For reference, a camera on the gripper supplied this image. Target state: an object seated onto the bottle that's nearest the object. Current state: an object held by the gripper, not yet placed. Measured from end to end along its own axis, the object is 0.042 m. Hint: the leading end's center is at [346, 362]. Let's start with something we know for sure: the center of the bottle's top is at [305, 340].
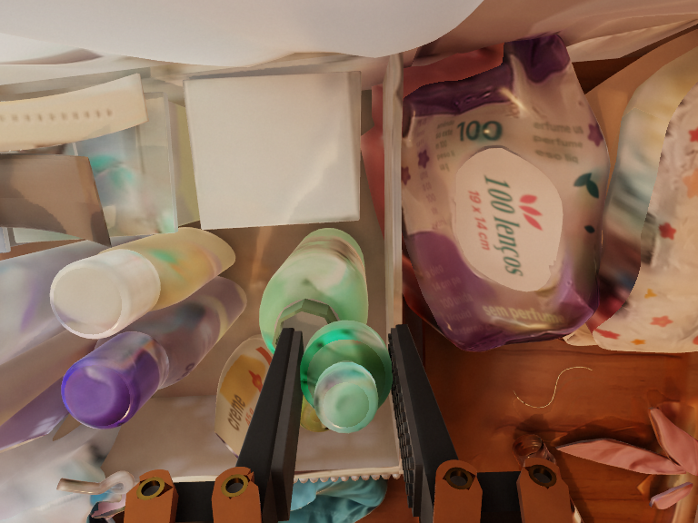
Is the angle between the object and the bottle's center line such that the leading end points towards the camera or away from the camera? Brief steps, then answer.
If it were straight, the object would be seen about 24° from end-on
It's seen about 17° from end-on
Its rear end leans 24 - 17 = 7° towards the camera, so its leading end points away from the camera
Answer: away
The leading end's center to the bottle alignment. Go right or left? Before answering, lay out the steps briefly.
Leading end at [346, 362], bottle at [305, 340]
Gap along the axis ≈ 11.8 mm
Pushed straight on, it lands at [346, 350]
Its miss has a component of 42.4 px right
Scale that way ≈ 2.41 px/mm
Offset = 42.4 / 2.41 = 17.6 mm
Answer: left
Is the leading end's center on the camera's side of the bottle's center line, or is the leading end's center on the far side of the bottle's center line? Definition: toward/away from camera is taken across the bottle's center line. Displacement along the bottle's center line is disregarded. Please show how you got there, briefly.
Leading end at [346, 362], bottle at [305, 340]
Gap along the axis ≈ 11.8 mm
Pushed straight on, it lands at [346, 350]
Its miss has a component of 2.9 px away from the camera
Scale that way ≈ 2.28 px/mm
Offset = 2.9 / 2.28 = 1.3 mm
Answer: far side
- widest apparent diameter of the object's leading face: 86 px
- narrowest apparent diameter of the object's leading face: 84 px
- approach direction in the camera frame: [0.02, -0.19, 0.98]
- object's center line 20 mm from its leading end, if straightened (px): [344, 386]
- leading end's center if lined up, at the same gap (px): [302, 351]
